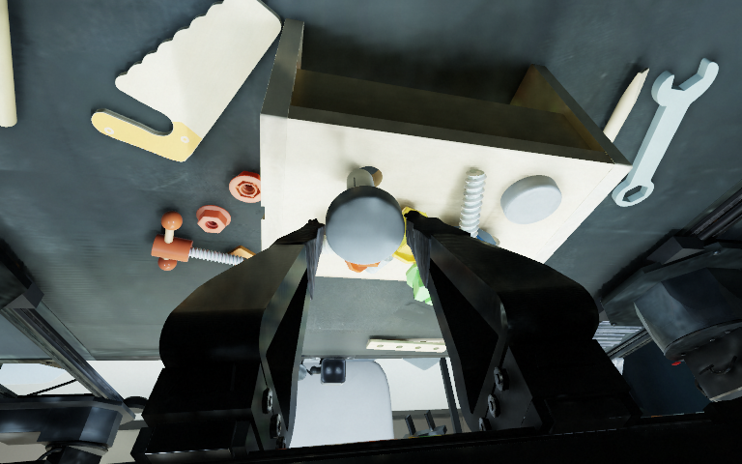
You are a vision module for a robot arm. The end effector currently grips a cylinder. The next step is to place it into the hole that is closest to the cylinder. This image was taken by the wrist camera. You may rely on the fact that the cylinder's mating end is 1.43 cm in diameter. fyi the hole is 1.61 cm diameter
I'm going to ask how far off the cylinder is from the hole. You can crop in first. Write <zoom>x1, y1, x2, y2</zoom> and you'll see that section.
<zoom>270, 140, 420, 290</zoom>
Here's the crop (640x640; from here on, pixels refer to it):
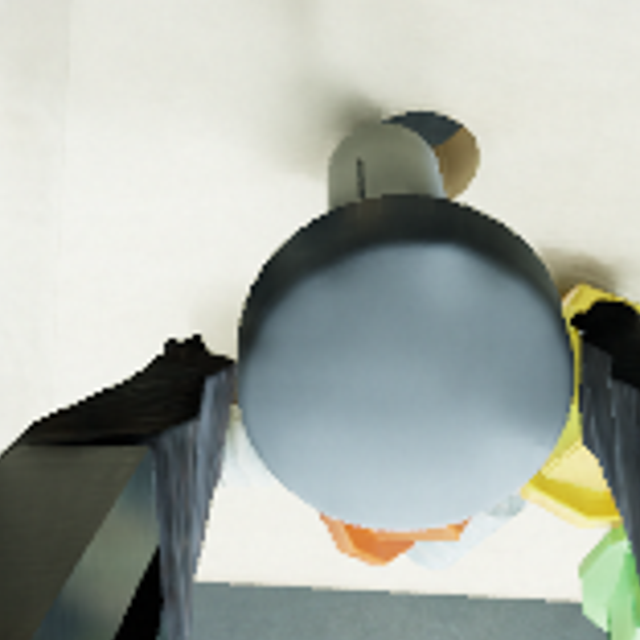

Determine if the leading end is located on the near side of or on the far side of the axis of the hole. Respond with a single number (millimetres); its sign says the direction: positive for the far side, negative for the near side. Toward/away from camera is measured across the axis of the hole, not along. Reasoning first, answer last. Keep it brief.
Leading end at (382, 175), hole at (417, 162)
Gap along the axis ≈ 4.1 mm
Pushed straight in, it lands at (380, 154)
Its miss has a component of 11.6 px to the near side
Scale that way ≈ 6.09 px/mm
Offset = 11.6 / 6.09 = 1.9 mm
Final answer: -1.9

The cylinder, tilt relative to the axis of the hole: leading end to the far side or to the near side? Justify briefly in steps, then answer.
If it were straight, the cylinder would be seen about 41° from end-on
It's seen about 22° from end-on
Its tail end leans 41 - 22 = 19° to the near side, so its leading end points to the far side
Final answer: Far side
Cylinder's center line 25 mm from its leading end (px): (392, 260)
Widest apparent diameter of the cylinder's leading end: 112 px
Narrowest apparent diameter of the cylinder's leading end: 105 px
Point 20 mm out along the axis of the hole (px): (430, 272)
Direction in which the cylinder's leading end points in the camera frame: [-0.07, -0.50, 0.87]
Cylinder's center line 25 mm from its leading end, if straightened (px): (396, 320)
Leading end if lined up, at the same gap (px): (419, 183)
